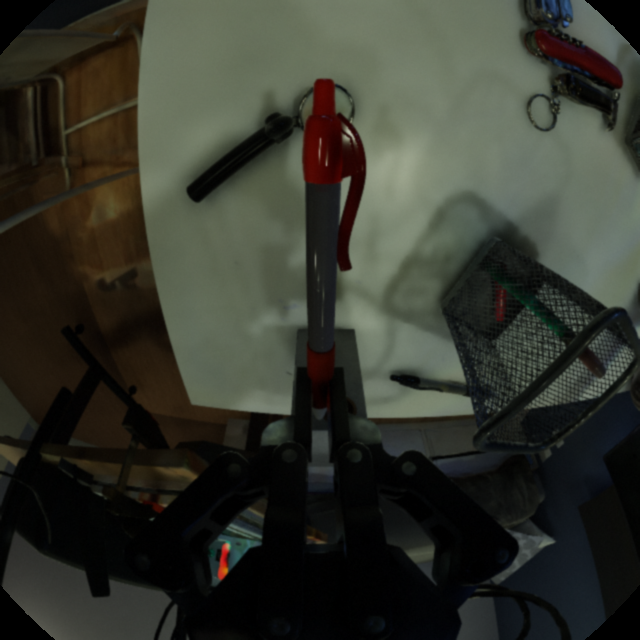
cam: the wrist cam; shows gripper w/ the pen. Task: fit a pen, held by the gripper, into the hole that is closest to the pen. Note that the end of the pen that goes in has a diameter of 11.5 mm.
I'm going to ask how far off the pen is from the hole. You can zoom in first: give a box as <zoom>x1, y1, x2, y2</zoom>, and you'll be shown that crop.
<zoom>280, 360, 390, 470</zoom>
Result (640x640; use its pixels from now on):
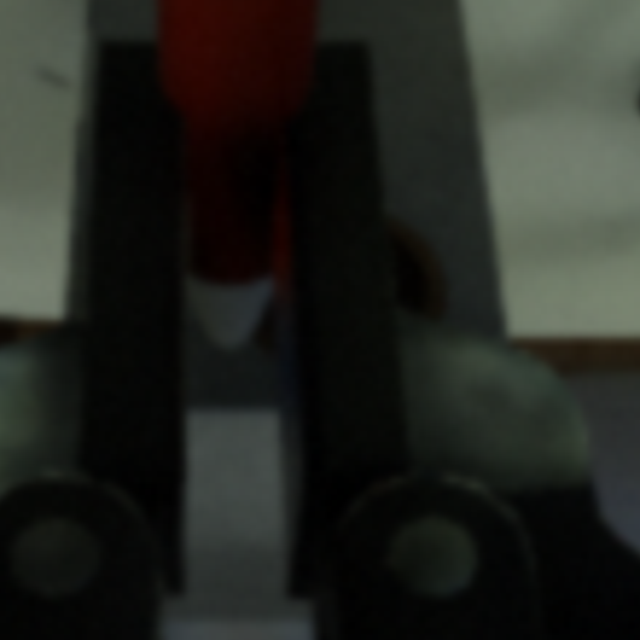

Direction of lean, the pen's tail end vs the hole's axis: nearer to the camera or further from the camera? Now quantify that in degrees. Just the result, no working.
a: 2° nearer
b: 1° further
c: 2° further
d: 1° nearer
a

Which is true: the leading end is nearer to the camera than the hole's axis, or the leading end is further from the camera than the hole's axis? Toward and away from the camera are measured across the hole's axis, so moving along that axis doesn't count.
nearer

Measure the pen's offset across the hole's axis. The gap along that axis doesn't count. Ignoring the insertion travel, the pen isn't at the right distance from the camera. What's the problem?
It's too close to the camera.
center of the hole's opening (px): [340, 288]
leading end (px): [228, 329]
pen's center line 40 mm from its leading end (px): [234, 46]
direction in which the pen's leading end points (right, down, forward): [-0.01, 0.76, 0.64]
